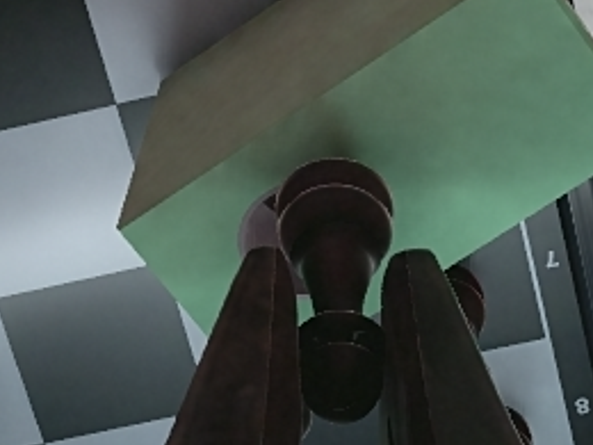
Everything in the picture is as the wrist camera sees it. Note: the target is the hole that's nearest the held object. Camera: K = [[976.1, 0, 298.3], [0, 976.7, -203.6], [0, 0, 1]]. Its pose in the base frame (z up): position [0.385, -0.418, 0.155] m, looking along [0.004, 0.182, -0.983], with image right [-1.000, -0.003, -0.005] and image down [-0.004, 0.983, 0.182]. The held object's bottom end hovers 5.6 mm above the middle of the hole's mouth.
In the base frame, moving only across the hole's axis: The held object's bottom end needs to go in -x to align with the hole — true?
No

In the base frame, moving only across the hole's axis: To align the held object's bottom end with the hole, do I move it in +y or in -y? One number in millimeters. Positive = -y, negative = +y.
-8.6

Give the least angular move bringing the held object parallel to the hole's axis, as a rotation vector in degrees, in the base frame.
[12, 0, 0]

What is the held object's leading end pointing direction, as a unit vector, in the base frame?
[0.00, -0.22, -0.98]

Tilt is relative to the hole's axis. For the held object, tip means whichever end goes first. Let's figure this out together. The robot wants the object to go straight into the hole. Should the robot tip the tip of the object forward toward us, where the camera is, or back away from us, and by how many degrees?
Back away from us, 12 degrees.

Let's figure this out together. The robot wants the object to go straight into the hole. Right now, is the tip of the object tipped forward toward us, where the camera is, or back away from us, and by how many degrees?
Forward toward us, 12 degrees.

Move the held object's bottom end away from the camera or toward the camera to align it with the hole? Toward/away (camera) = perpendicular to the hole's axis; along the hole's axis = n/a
Away

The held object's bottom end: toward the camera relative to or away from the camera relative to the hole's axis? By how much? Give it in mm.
8.5 mm toward
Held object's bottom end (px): (334, 200)
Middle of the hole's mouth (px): (303, 241)
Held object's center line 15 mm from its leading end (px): (338, 329)
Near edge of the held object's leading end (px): (333, 155)
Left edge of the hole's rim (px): (243, 242)
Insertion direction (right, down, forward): [0.00, -0.18, 0.98]
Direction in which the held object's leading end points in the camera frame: [0.00, -0.39, 0.92]
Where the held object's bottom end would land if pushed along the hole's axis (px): (332, 171)
